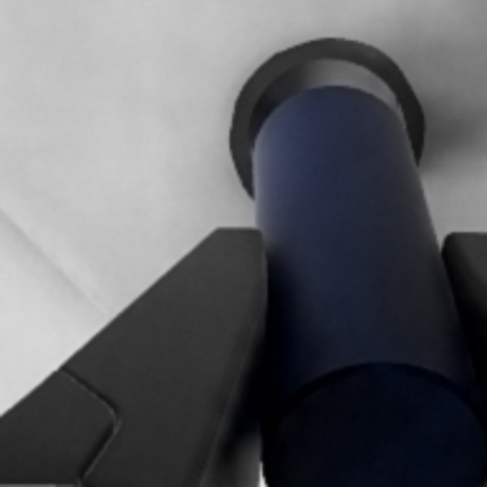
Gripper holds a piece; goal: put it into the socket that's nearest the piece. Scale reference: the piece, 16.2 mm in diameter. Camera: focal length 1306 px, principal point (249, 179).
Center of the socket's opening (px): (326, 137)
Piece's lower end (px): (331, 156)
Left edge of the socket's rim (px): (246, 137)
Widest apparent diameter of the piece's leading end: 157 px
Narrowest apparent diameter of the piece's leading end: 140 px
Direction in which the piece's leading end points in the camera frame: [-0.01, -0.45, 0.89]
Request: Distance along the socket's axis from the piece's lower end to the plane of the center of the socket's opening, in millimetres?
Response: Unclear from nearly end-on: roughly 3 to 18 mm. A look from the side would help.
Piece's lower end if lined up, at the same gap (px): (331, 154)
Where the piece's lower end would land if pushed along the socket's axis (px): (327, 139)
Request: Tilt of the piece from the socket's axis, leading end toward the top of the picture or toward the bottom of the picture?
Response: Up
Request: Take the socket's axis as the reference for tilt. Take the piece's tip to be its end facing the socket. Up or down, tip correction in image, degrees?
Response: Down 10°
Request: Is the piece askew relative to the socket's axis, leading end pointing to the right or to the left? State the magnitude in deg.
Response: 0°
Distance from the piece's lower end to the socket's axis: 0 mm
